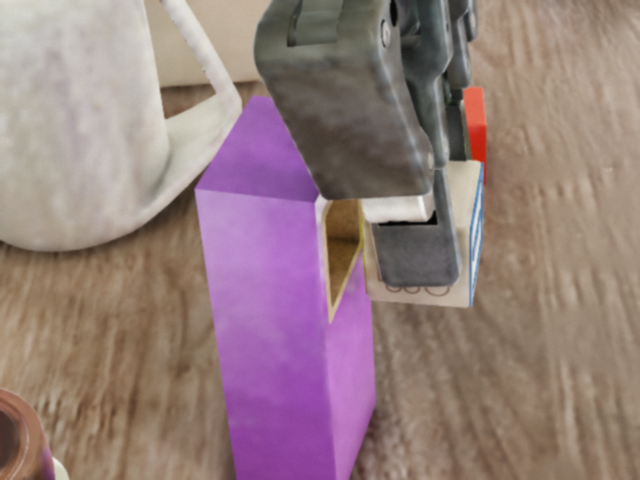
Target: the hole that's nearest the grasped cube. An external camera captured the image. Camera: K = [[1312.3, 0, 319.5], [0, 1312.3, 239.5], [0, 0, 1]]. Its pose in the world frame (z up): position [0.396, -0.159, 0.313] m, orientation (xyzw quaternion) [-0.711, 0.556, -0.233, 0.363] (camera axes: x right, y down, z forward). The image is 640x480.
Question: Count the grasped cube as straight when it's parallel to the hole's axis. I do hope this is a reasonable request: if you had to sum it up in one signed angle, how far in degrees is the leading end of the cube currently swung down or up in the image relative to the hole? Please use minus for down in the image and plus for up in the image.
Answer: -2°
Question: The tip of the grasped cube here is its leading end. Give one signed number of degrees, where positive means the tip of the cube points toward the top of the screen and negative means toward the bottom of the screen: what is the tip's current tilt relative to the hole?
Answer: -2
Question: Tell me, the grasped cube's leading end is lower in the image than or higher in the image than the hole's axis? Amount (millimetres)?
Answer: higher, 2 mm
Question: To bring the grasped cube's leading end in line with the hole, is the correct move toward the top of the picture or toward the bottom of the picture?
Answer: down
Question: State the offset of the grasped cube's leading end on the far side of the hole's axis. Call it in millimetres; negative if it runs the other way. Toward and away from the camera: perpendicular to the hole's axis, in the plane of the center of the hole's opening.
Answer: 19
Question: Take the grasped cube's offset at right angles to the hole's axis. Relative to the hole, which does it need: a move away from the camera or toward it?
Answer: toward
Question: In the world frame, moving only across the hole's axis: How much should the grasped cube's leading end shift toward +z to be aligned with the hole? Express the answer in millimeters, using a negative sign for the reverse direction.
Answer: 11
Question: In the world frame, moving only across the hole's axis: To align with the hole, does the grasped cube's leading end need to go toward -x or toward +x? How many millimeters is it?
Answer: -x, 15 mm
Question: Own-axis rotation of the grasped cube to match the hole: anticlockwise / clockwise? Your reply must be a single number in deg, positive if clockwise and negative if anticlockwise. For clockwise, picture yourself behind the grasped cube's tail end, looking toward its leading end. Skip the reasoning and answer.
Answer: 5
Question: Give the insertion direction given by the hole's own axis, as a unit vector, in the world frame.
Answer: [0.00, 1.00, 0.00]
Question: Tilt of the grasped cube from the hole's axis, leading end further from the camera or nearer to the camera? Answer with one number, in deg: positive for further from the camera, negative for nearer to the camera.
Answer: -3
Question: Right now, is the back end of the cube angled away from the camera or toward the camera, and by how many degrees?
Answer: Away from the camera, 3 degrees
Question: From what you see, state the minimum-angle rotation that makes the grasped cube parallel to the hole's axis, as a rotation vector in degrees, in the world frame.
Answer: [0, 0, -4]
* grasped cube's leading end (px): (371, 227)
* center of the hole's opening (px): (343, 230)
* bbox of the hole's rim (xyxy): [324, 151, 360, 310]
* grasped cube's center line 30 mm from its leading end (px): (476, 235)
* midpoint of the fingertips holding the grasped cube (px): (434, 246)
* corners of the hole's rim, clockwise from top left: (355, 151), (360, 243), (331, 310), (324, 215)
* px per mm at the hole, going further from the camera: 0.9
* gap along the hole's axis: 3 mm
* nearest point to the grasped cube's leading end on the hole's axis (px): (355, 231)
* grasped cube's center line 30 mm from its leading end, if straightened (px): (475, 239)
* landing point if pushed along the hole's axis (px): (359, 225)
